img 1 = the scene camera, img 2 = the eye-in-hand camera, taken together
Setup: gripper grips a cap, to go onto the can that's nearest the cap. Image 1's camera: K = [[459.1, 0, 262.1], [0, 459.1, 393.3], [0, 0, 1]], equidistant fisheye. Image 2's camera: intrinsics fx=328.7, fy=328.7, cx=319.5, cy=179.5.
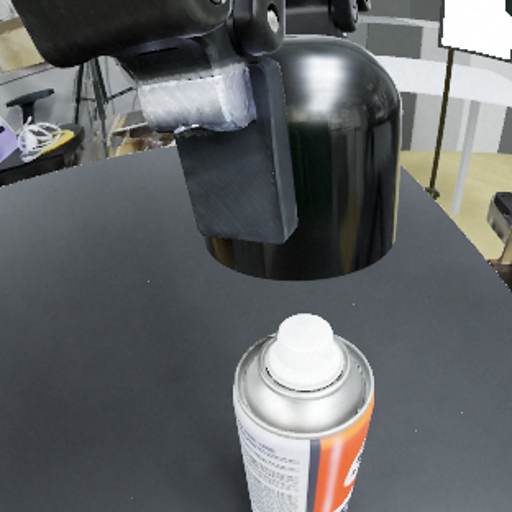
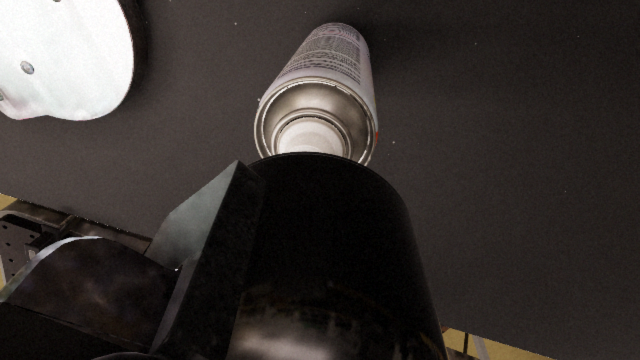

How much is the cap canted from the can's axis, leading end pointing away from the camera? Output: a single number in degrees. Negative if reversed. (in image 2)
+1
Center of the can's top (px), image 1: (305, 330)
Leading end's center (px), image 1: (299, 227)
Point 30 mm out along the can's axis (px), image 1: (306, 253)
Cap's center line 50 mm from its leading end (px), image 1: (289, 46)
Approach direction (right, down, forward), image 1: [0.05, 0.61, 0.79]
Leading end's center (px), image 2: (309, 241)
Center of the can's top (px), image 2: (306, 168)
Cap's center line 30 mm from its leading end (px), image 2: (297, 354)
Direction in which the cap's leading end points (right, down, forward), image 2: [0.04, -0.54, 0.84]
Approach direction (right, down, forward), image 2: [0.10, -0.54, 0.84]
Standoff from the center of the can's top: 35 mm
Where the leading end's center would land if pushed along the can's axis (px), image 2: (321, 171)
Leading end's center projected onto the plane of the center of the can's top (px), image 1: (299, 319)
